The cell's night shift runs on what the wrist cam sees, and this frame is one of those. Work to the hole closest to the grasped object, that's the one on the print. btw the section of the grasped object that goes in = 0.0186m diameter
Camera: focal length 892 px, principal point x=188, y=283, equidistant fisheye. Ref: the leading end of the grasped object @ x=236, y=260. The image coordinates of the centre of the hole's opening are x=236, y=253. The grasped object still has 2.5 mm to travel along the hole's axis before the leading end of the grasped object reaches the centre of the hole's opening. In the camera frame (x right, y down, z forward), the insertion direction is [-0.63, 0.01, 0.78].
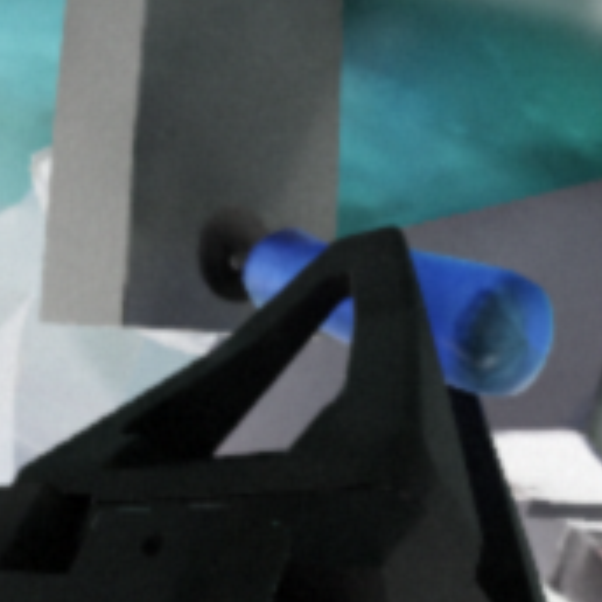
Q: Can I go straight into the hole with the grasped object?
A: Not yet. Swing the grasped object's back end 10° up in the image and 10° away from the camera, pivoting on its leading end. Shift the grasped object 2 mm away from the camera. Then push it straight in.
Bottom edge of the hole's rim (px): x=238, y=303
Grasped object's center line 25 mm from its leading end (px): x=298, y=277
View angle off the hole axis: 42°
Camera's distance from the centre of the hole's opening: 21.6 cm
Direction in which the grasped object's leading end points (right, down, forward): [-0.49, -0.17, 0.86]
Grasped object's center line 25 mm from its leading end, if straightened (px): x=313, y=257
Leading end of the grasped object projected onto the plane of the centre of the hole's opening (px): x=229, y=260
